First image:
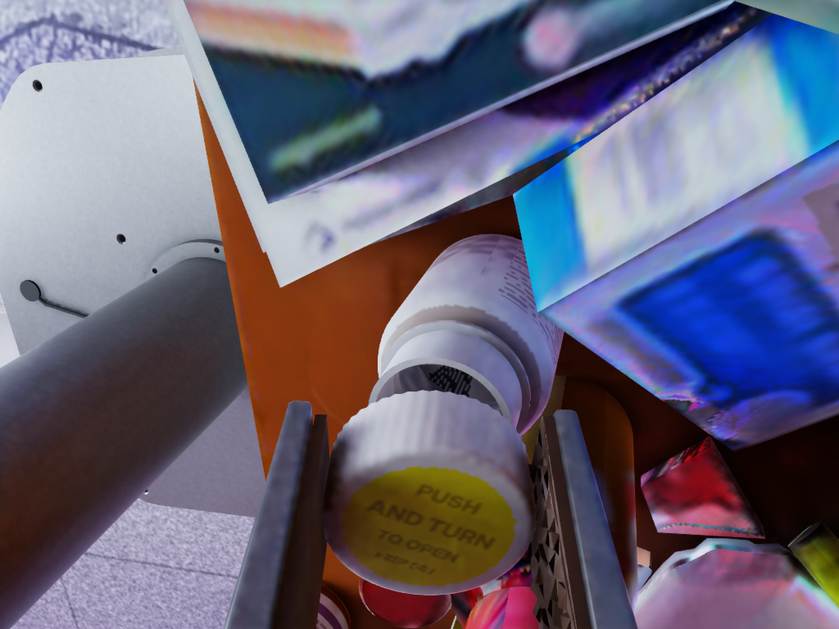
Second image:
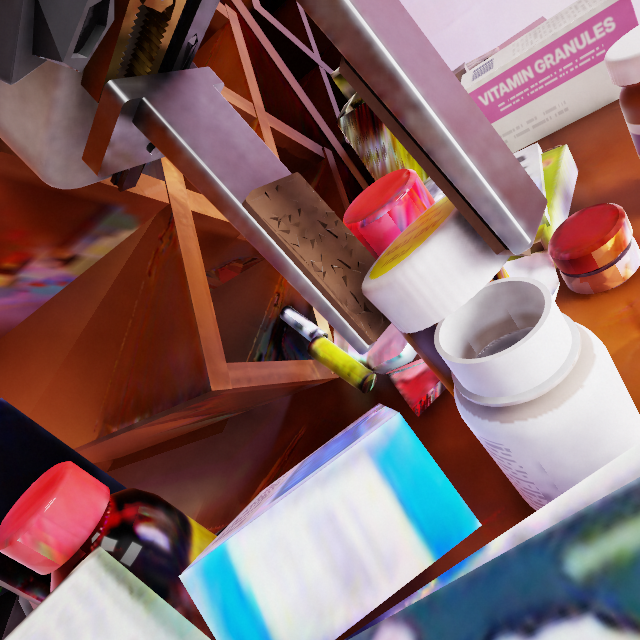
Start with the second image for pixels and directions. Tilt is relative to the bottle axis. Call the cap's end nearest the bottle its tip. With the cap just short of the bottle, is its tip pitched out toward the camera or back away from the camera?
Out toward the camera
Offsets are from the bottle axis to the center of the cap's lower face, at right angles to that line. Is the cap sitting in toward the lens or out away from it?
out
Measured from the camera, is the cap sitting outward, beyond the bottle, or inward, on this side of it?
Outward
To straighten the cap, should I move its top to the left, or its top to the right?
Top to the right
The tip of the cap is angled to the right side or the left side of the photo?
It is angled to the right side.
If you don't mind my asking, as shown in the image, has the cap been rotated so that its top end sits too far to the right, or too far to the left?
Its top end sits 10° too far to the left.
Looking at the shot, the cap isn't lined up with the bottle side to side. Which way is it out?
Left
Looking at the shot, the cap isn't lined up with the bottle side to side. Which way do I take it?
Right
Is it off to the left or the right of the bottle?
left
